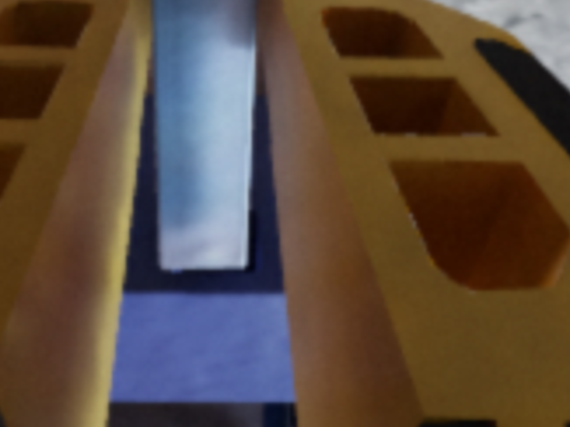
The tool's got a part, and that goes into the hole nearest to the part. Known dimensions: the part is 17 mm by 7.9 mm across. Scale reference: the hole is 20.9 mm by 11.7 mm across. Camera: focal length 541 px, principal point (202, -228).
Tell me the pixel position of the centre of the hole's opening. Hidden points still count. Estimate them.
(212, 239)
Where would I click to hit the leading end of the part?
(202, 247)
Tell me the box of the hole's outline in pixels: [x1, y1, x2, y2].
[163, 210, 262, 271]
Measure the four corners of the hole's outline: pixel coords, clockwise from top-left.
(167, 210), (257, 211), (262, 271), (163, 271)
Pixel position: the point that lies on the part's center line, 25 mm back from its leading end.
(203, 155)
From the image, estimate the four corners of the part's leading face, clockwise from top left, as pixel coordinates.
(161, 226), (243, 224), (246, 269), (158, 271)
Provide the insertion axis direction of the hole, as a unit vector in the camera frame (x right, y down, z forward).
[0.00, 0.95, 0.31]
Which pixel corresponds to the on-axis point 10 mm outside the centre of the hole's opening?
(212, 208)
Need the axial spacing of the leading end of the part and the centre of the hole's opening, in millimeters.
11.0
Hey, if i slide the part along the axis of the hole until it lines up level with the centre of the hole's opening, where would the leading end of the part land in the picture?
(202, 283)
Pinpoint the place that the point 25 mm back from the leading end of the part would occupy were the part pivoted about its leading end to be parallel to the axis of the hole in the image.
(202, 156)
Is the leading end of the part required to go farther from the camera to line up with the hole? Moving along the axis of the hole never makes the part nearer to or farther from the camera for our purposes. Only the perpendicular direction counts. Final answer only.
yes
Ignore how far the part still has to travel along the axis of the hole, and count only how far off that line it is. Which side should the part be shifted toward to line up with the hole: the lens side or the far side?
the far side
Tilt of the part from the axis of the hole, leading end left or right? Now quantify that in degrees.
0 degrees
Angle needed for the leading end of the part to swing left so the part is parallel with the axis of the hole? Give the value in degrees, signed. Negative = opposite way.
0
